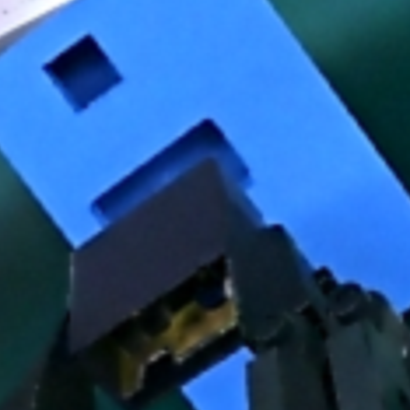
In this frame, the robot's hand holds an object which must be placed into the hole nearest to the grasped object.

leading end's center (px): x=166, y=232
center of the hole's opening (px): x=172, y=193
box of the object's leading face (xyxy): [67, 150, 264, 307]
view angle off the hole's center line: 13 deg
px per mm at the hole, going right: 3.0

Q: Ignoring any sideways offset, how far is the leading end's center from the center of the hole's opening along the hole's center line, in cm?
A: Hard to tell from nearly end-on: probably 2.10 to 4.80 cm. A look from the side would help.
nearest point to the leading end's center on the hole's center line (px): x=175, y=225

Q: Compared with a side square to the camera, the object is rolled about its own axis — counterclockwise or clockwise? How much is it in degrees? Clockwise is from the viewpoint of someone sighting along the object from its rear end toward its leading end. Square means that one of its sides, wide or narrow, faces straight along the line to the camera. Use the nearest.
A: counterclockwise, 28 deg

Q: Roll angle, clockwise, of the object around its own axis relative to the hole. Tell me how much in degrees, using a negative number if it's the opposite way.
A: -1

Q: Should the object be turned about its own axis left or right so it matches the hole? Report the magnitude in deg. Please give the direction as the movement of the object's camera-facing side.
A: right, 1 deg

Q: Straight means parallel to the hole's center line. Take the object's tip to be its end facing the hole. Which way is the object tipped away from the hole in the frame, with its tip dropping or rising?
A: rising
